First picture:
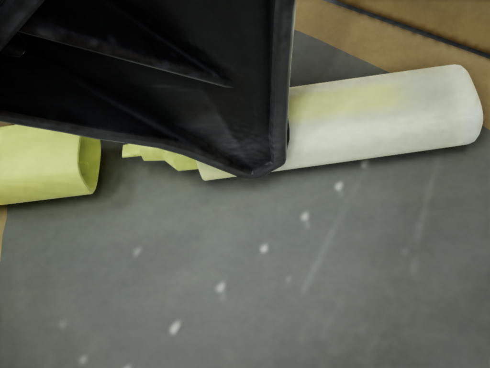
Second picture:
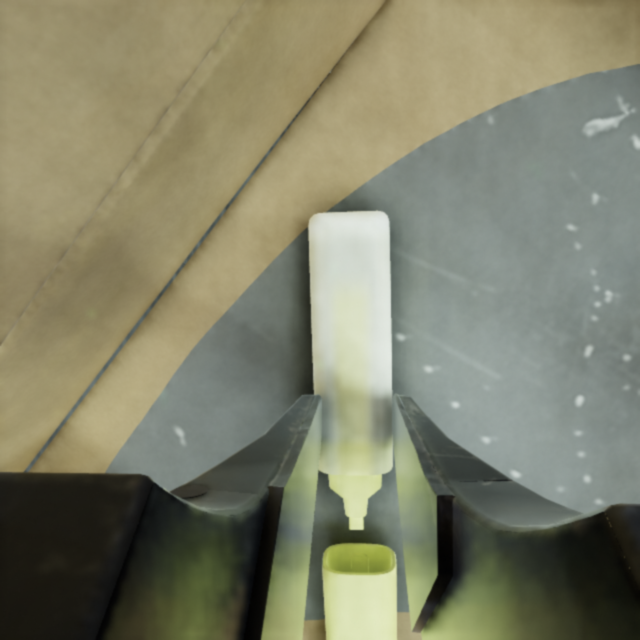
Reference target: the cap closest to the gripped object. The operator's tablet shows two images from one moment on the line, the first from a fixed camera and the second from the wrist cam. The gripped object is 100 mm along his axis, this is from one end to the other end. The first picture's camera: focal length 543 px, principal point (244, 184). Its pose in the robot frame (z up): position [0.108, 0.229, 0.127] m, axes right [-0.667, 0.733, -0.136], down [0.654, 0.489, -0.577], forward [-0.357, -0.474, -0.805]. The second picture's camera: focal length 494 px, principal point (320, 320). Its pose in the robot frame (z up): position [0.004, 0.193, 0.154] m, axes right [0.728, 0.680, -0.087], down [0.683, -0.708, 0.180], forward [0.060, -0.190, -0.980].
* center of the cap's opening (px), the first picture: (89, 153)
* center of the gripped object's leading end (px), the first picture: (123, 151)
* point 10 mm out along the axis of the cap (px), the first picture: (123, 149)
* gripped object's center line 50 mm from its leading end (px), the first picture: (292, 127)
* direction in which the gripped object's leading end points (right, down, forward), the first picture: [-0.99, 0.13, 0.10]
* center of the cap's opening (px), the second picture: (359, 558)
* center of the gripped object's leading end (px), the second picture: (356, 528)
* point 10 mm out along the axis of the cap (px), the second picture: (358, 530)
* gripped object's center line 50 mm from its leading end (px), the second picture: (352, 380)
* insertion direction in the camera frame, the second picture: [0.04, 0.98, 0.18]
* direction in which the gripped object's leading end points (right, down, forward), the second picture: [0.04, 0.98, 0.20]
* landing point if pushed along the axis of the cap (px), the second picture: (357, 555)
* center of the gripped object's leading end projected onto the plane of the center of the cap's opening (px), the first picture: (92, 155)
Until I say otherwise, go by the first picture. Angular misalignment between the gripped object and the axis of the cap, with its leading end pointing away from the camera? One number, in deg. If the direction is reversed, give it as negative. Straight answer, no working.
1
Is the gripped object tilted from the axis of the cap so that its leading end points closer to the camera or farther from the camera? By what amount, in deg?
farther, 1°
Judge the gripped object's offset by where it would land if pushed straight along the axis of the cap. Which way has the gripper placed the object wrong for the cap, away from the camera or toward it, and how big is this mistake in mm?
Away from the camera, 1.6 mm.
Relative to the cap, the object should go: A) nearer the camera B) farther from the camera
A
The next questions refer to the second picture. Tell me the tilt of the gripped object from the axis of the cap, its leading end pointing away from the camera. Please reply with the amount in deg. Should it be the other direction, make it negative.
1
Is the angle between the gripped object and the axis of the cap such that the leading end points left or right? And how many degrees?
left, 1°
